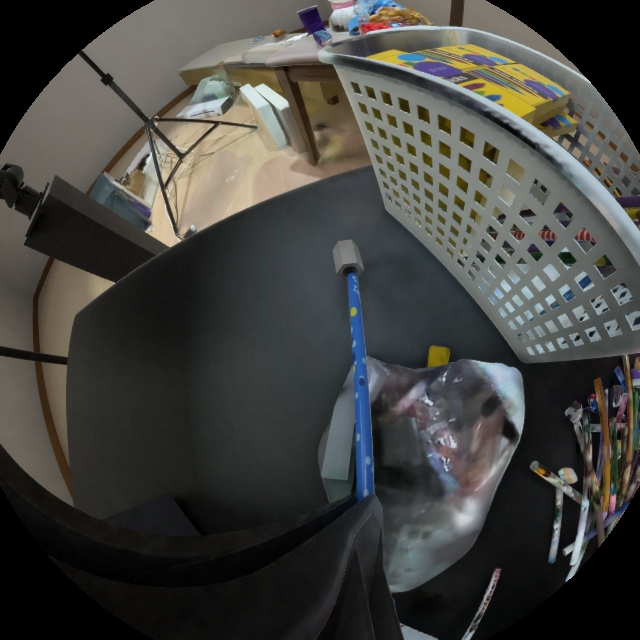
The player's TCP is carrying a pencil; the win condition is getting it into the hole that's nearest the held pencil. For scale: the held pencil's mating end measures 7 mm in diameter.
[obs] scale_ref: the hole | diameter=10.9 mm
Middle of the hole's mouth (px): (350, 271)
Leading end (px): (352, 276)
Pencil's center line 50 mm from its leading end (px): (357, 334)
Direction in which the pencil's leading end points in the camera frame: [0.03, -0.75, 0.66]
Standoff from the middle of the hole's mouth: 3 mm
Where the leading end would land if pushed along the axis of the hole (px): (351, 274)
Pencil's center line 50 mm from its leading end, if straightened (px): (364, 341)
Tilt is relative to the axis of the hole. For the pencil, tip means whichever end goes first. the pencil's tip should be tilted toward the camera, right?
yes
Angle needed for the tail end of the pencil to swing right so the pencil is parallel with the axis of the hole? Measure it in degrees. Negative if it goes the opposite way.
3.6
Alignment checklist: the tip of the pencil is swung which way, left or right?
right
